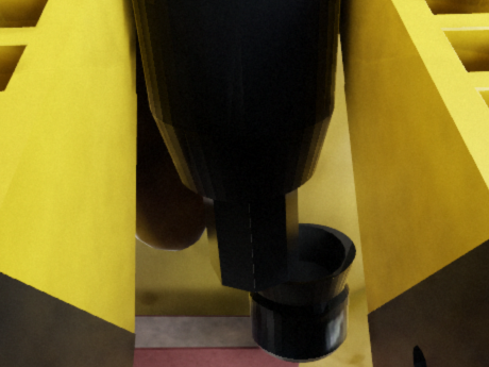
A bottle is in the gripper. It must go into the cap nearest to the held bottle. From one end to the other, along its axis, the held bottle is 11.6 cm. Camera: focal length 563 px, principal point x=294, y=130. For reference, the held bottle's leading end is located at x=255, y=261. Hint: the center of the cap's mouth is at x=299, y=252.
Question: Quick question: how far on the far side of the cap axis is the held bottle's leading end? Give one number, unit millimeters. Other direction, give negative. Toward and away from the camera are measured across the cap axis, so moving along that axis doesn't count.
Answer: -8.9
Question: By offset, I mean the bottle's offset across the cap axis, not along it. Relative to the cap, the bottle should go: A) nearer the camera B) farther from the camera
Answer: B
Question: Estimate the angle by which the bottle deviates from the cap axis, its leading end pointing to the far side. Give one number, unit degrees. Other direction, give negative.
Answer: 3
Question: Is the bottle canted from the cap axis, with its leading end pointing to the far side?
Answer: Yes
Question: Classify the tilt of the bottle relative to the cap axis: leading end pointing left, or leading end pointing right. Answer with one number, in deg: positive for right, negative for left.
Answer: 1
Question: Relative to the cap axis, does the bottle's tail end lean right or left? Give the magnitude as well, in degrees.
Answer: Left, 1°
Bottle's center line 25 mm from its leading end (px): x=249, y=161
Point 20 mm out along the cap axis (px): x=300, y=176
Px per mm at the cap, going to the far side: 2.6
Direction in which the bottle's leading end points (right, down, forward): [0.01, 0.89, 0.45]
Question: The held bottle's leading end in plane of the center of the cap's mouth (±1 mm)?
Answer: No
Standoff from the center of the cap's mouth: 4.2 mm
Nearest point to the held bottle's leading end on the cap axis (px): x=300, y=236
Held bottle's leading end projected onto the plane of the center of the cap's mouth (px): x=255, y=277
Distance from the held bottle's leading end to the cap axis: 13.5 mm
